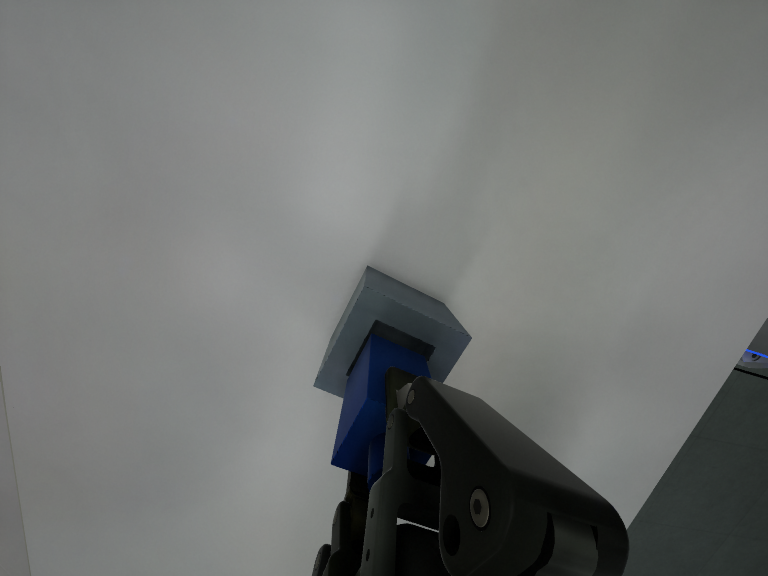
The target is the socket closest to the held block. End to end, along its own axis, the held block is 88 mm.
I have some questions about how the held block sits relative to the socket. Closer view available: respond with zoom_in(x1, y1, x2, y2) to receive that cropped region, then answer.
zoom_in(300, 280, 500, 480)
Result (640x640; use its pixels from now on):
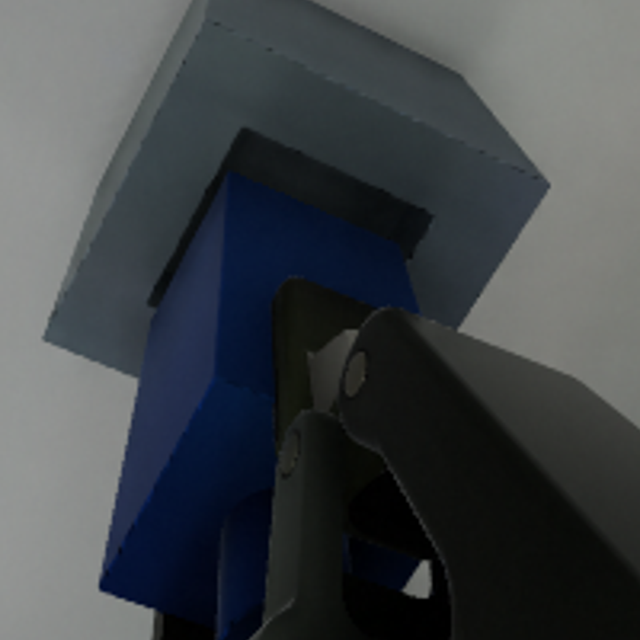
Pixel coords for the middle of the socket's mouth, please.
[289, 260]
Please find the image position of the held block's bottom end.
[273, 283]
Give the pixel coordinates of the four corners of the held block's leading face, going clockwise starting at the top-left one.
[229, 169], [400, 244], [314, 389], [149, 322]
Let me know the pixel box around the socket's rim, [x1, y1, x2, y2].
[145, 125, 437, 383]
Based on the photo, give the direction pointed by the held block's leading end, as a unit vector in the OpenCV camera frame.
[-0.02, -0.27, 0.96]
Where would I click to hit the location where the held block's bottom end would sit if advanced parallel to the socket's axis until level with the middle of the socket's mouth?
[273, 282]
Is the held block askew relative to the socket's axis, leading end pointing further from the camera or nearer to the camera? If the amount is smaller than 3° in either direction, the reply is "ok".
ok
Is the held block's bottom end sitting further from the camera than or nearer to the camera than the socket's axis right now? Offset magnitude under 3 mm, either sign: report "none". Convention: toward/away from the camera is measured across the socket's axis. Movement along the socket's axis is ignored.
further
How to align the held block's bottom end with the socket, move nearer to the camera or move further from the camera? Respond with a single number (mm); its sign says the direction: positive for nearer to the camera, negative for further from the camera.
5.2
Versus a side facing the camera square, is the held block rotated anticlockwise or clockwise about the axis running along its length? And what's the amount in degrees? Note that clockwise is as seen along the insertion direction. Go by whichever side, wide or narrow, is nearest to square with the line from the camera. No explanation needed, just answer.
clockwise, 28.2°
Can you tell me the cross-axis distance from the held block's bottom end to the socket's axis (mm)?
6.8 mm
